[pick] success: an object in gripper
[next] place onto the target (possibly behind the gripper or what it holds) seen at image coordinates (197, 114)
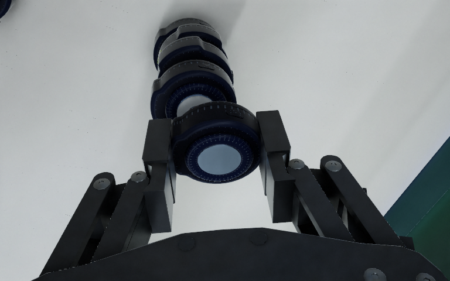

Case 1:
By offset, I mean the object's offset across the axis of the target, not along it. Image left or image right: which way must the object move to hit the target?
Image left
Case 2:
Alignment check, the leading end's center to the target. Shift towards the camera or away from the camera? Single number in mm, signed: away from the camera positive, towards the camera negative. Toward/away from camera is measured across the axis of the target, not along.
-2.6
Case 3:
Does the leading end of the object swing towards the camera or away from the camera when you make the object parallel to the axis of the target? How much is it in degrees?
9 degrees away
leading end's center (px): (214, 134)
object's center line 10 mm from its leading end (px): (216, 155)
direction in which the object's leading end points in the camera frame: [-0.07, -0.70, 0.71]
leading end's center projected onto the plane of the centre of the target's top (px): (211, 118)
